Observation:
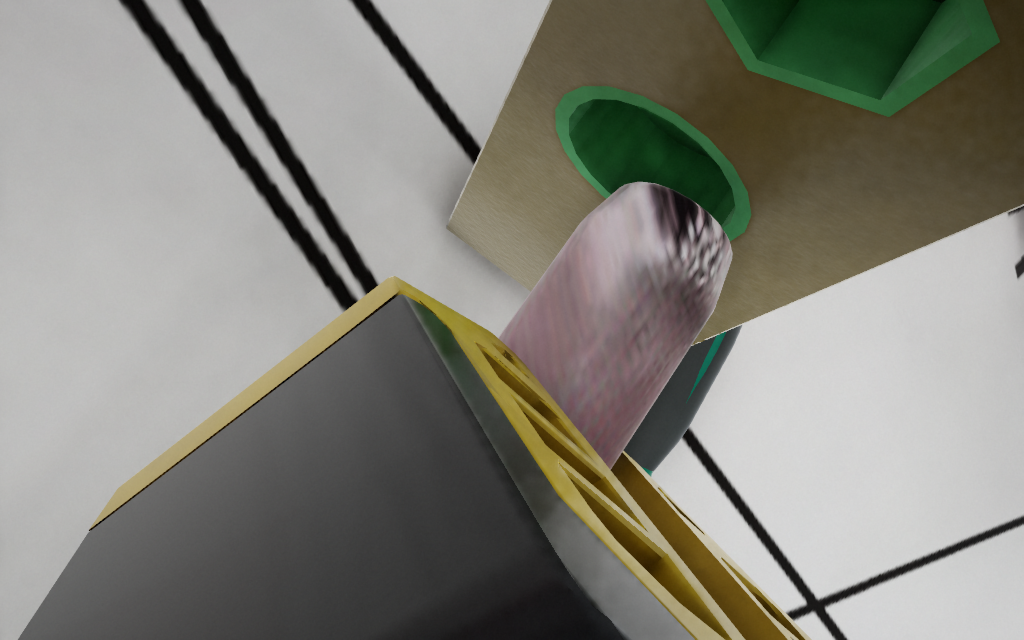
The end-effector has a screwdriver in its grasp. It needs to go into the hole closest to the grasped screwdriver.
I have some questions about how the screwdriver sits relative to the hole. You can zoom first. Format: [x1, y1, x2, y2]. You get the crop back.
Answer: [540, 10, 1020, 490]
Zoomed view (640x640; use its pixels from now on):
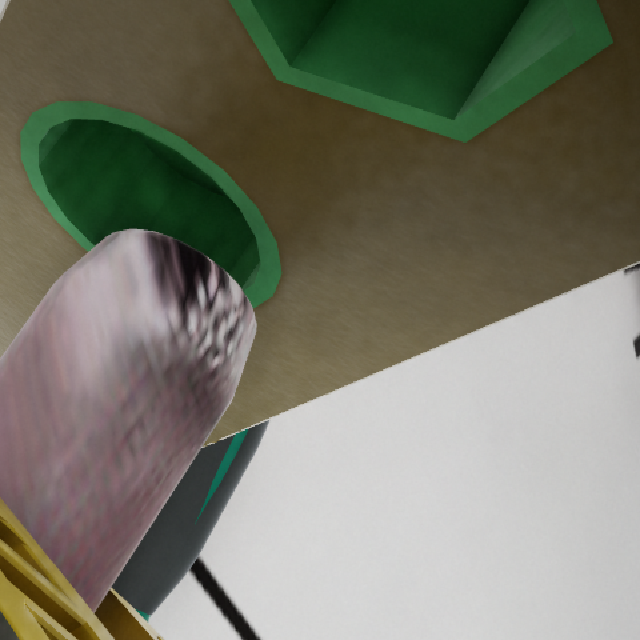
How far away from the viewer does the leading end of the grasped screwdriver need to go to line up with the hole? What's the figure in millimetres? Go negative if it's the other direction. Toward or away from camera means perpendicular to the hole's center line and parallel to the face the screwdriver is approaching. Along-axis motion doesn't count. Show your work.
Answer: Leading end at (187, 274), hole at (145, 213)
Gap along the axis ≈ 3.7 mm
Pushed straight in, it lands at (208, 244)
Its miss has a component of 9.3 px toward the viewer
Scale that way ≈ 5.23 px/mm
Offset = 9.3 / 5.23 = 1.8 mm
Answer: 1.8
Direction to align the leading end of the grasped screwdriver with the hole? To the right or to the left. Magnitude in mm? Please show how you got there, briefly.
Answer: Leading end at (187, 274), hole at (145, 213)
Gap along the axis ≈ 3.7 mm
Pushed straight in, it lands at (208, 244)
Its miss has a component of 69.8 px to the right
Scale that way ≈ 10.7 px/mm
Offset = 69.8 / 10.7 = 6.5 mm
Answer: left, 6.5 mm
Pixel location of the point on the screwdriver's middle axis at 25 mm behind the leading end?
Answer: (39, 493)
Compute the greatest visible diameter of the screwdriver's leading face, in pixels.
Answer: 169 px
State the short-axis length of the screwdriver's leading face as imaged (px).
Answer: 74 px
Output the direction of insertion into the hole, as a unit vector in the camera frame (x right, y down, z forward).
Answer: [0.56, -0.78, 0.27]
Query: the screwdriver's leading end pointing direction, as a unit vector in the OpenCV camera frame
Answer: [0.56, -0.79, 0.25]
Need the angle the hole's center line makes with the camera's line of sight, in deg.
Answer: 62°
